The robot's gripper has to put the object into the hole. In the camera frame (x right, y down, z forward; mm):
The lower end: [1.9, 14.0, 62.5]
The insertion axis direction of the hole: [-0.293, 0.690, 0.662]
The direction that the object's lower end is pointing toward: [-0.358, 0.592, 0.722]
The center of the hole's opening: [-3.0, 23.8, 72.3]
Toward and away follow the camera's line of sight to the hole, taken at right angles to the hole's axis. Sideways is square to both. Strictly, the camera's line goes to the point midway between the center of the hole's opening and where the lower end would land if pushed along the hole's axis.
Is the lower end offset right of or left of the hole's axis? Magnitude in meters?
Right, 0.0007 m
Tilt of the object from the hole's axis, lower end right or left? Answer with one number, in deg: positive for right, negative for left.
-6
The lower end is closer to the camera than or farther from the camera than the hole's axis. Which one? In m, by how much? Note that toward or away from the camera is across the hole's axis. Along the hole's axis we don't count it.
0.0000 m
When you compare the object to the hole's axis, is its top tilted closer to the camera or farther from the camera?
Closer
